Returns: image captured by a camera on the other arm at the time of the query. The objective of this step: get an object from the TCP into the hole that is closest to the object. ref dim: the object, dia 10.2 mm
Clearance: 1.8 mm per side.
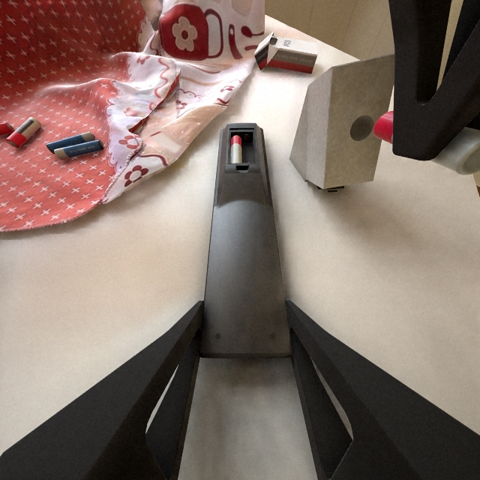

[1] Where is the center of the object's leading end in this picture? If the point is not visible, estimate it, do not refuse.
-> [384, 124]
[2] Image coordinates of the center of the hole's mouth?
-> [361, 128]
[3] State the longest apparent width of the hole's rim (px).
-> 29 px
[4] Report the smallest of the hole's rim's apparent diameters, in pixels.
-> 20 px
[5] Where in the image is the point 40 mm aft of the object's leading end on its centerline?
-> [468, 152]
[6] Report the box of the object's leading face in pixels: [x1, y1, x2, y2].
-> [371, 110, 397, 136]
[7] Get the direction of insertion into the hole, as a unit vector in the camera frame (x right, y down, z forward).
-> [0.00, -0.50, 0.86]
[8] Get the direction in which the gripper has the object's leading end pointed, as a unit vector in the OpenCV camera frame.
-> [0.00, -0.69, 0.73]
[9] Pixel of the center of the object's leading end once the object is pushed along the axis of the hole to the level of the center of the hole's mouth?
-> [343, 128]
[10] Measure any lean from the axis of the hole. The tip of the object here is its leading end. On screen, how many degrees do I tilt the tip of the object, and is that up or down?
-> 13°, down
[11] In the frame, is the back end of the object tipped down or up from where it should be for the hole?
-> down
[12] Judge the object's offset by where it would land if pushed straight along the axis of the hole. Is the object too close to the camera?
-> Yes.
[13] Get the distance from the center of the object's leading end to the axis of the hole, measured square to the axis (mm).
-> 11.2 mm
